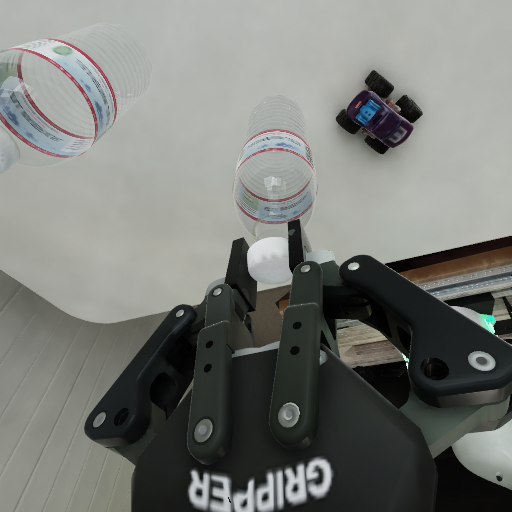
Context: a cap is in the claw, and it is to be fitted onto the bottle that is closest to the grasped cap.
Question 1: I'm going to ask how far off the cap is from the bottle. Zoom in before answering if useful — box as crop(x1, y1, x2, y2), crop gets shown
crop(210, 170, 330, 290)
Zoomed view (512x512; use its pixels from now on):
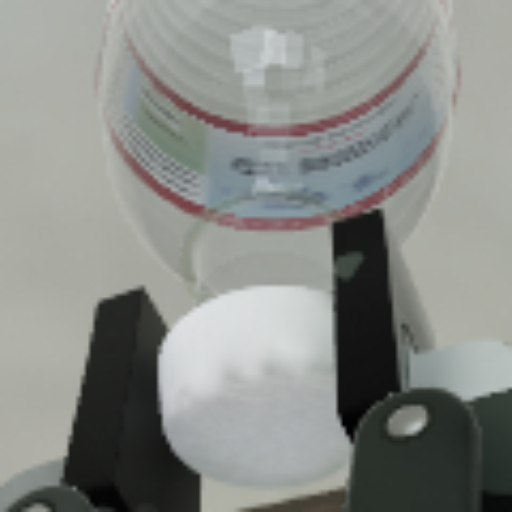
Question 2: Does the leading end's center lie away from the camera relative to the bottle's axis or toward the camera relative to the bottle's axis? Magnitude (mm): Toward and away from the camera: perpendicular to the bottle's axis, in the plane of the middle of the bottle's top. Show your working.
Leading end at (269, 359), bottle at (271, 310)
Gap along the axis ≈ 19.3 mm
Pushed straight on, it lands at (269, 261)
Its miss has a component of 48.8 px toward the camera
Scale that way ≈ 5.3 px/mm
Offset = 48.8 / 5.3 = 9.2 mm
So: 9.2 mm toward
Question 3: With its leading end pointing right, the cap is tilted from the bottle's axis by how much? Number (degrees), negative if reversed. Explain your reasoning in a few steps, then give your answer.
Leading end at (269, 359)
10 mm back along its center line: (274, 421)
If it were straight, that would be at (269, 416)
The difference has a component of 5.9 px right
At about 8.15 px/mm, that's 5.9 / 8.15 = 0.7 mm
Its rear end leans asin(0.7 / 10) = 4° that way, so its leading end points left
So: -4
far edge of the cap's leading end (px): (268, 425)
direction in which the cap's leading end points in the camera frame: [-0.03, -0.77, 0.64]
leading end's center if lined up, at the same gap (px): (270, 408)
